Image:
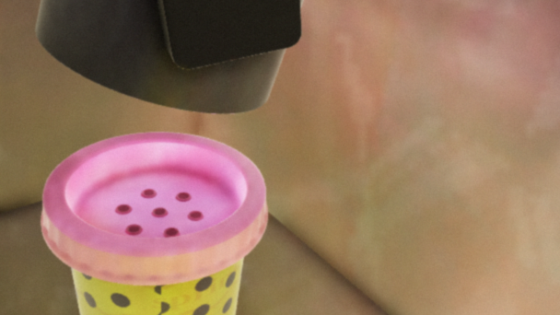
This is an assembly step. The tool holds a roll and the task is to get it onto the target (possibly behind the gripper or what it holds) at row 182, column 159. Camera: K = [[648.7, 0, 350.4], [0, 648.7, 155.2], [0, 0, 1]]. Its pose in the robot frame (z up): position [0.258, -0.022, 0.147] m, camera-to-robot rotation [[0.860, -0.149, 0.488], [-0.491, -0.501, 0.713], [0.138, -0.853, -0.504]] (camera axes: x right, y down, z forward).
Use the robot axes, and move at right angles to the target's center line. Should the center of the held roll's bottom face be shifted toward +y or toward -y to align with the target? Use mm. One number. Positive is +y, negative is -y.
5.3
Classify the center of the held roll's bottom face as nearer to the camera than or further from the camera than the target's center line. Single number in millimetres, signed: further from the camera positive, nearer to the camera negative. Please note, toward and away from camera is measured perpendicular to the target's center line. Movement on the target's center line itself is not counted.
-5.4
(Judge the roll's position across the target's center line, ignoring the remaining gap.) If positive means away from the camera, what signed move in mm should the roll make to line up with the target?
+5.4 mm
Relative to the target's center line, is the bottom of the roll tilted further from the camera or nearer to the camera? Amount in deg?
3° nearer
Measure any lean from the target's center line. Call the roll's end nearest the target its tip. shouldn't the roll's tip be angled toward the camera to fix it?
no
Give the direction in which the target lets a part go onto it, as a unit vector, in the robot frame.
[0.00, 0.00, -1.00]
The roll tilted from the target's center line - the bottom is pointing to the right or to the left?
left
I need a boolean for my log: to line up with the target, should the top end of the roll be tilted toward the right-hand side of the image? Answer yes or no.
no
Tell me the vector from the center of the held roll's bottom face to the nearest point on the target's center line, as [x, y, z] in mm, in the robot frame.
[1.1, 5.3, 0.0]
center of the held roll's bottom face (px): [159, 60]
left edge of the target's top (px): [42, 184]
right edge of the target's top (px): [265, 179]
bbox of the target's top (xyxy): [42, 130, 265, 249]
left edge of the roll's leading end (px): [35, 27]
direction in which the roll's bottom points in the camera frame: [-0.37, 0.85, 0.37]
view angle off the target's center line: 56°
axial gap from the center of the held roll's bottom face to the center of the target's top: 33.0 mm
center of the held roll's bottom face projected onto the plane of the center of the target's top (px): [161, 195]
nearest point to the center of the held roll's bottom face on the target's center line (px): [157, 50]
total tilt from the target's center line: 15°
